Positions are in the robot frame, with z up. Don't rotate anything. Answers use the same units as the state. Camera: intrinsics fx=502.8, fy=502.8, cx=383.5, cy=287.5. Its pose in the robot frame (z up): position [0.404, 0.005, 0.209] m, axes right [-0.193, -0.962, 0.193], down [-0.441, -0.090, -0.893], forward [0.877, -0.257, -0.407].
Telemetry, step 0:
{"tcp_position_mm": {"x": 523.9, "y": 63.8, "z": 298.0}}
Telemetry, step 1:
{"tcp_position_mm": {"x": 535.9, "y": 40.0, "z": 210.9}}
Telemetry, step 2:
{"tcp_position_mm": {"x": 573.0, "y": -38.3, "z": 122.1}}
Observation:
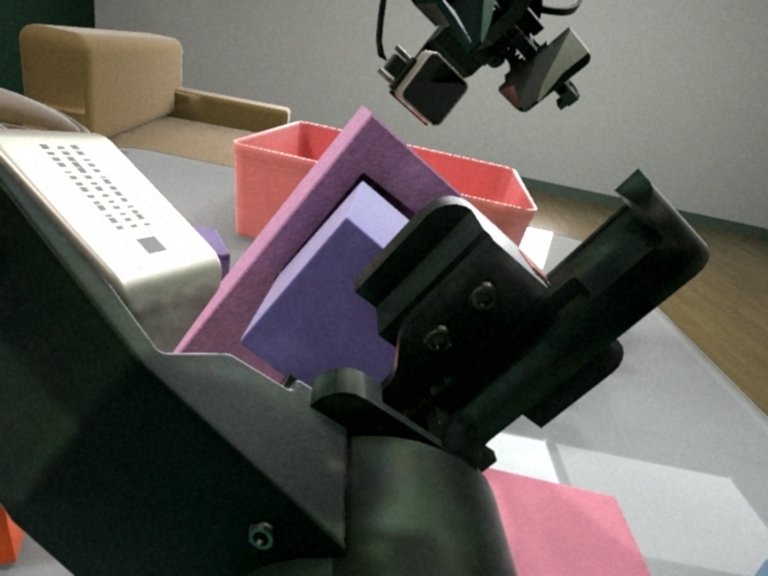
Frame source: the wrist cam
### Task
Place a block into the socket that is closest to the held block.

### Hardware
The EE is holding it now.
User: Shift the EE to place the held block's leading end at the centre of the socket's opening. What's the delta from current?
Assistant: {"x": 11.5, "y": -2.6, "z": -1.2}

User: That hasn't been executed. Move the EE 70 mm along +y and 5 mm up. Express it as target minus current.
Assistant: {"x": 0.0, "y": 70.0, "z": 5.0}
